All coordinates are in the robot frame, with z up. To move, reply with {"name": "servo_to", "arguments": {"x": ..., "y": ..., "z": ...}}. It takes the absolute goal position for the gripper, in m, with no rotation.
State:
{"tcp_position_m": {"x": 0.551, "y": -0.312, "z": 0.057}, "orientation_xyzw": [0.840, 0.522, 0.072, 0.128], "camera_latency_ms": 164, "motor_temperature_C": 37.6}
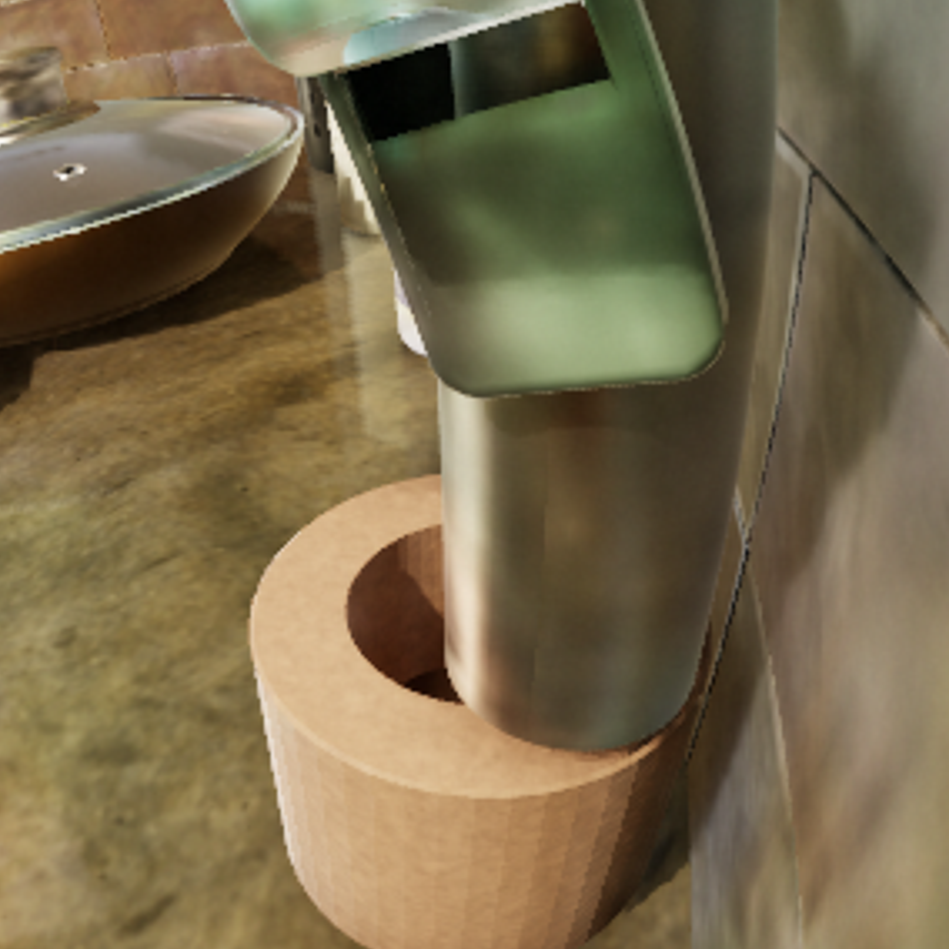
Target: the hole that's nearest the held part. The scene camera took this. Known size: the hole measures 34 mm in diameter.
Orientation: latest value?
[0.840, 0.522, 0.072, 0.128]
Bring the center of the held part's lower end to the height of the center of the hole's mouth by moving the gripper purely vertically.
{"name": "servo_to", "arguments": {"x": 0.551, "y": -0.312, "z": 0.055}}
